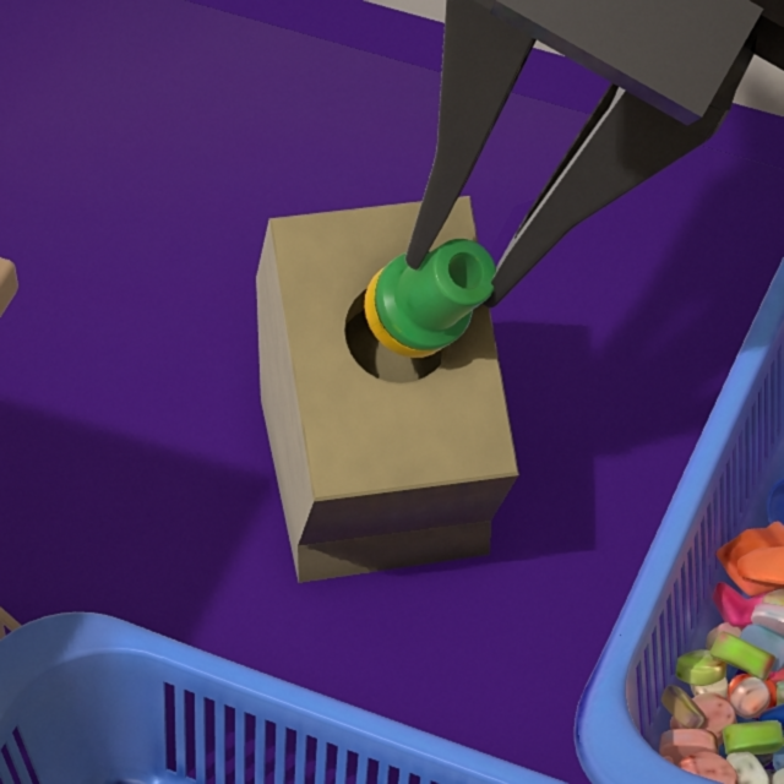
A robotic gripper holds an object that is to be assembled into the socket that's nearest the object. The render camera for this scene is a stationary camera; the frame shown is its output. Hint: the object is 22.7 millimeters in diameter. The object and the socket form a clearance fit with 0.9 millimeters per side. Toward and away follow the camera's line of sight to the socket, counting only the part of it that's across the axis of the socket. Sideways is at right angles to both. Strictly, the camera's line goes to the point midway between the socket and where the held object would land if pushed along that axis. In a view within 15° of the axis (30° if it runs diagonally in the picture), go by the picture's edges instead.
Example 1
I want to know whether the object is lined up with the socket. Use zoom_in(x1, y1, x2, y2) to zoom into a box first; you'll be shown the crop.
zoom_in(250, 220, 470, 440)
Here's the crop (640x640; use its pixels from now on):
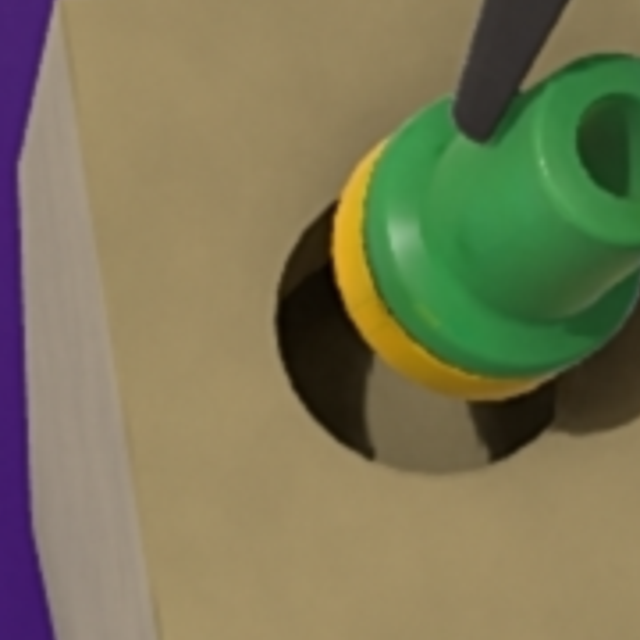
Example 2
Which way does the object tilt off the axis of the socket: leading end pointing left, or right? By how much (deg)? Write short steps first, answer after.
Leading end at (463, 262)
30 mm back along its center line: (620, 150)
If it were straight, that would be at (510, 140)
The difference has a component of 106.7 px right
At about 13.36 px/mm, that's 106.7 / 13.36 = 8.0 mm
Its back end leans asin(8.0 / 30) = 15° that way, so its leading end points left
Answer: left, 15°
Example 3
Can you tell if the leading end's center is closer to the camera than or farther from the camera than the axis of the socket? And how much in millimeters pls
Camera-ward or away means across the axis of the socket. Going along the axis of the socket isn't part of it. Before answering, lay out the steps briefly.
Leading end at (463, 262), socket at (431, 322)
Gap along the axis ≈ 4.6 mm
Pushed straight in, it lands at (456, 280)
Its miss has a component of 48.3 px farther from the camera
Scale that way ≈ 12.13 px/mm
Offset = 48.3 / 12.13 = 4.0 mm
Answer: farther, 4.0 mm
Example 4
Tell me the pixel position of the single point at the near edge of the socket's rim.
(376, 463)
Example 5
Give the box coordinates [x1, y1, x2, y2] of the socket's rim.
[274, 172, 587, 474]
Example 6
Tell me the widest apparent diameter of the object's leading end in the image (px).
288 px
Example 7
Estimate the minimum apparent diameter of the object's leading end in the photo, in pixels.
250 px
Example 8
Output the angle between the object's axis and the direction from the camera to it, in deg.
29°
